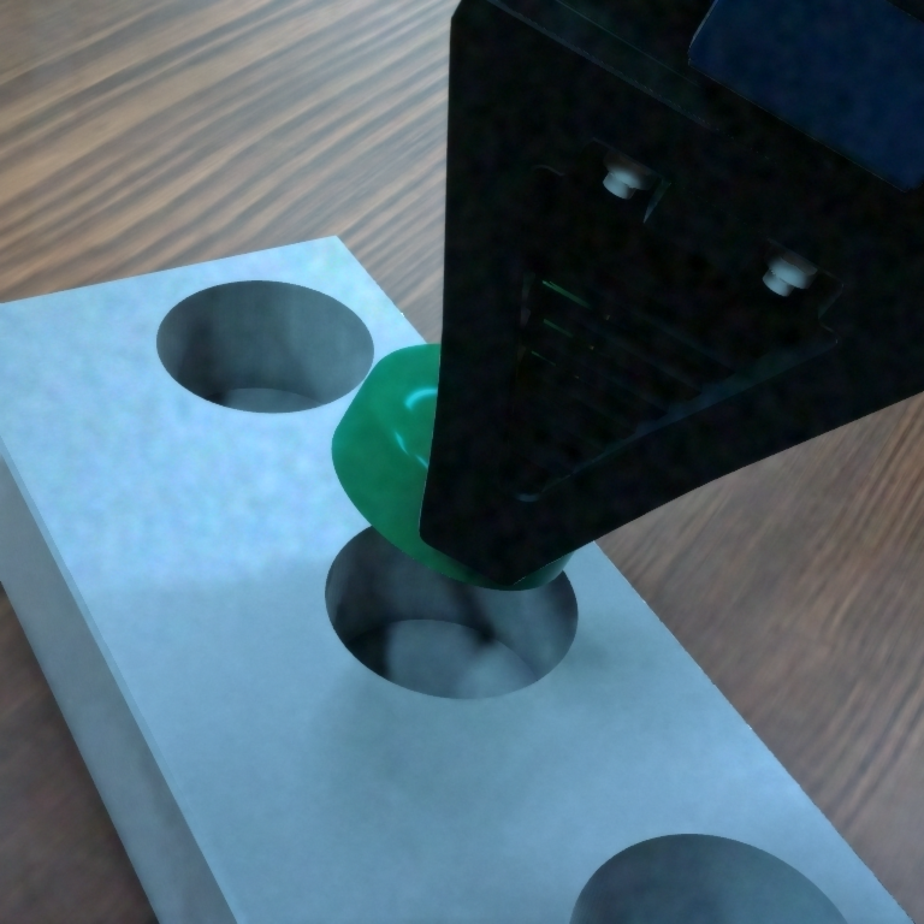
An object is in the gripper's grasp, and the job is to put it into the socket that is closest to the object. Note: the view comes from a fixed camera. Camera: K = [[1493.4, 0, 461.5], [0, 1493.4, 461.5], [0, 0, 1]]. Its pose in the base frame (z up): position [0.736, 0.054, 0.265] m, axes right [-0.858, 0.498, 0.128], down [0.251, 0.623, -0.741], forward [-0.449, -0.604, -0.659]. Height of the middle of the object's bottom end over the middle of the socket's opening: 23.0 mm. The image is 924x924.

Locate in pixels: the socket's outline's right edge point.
(578, 621)

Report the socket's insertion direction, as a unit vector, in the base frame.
[0.00, 0.00, -1.00]

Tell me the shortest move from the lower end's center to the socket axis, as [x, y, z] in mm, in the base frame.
[-2.4, 1.6, 0.0]

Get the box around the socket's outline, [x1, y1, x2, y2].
[324, 510, 577, 698]

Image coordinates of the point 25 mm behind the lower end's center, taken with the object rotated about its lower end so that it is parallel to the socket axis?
(474, 367)

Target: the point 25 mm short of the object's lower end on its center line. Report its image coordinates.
(530, 371)

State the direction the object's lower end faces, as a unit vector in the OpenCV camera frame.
[-0.46, 0.72, 0.52]

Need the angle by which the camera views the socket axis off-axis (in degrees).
44 degrees

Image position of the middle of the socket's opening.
(452, 598)

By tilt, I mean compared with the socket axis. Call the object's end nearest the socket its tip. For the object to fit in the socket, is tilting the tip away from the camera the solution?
Yes

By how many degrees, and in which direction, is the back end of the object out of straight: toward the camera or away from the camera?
8°, away from the camera

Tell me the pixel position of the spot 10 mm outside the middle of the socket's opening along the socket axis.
(460, 556)

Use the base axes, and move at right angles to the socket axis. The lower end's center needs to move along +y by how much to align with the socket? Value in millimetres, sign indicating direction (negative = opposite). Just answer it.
2

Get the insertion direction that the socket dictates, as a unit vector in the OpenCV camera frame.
[-0.13, 0.74, 0.66]

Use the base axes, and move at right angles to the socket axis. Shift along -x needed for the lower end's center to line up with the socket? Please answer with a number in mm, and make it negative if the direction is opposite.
2

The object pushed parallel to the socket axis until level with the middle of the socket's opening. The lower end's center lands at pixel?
(435, 596)

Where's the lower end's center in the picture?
(452, 494)

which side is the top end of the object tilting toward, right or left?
right

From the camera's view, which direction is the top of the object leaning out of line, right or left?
Right

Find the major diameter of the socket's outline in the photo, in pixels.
255 px

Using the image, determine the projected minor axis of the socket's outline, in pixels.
185 px
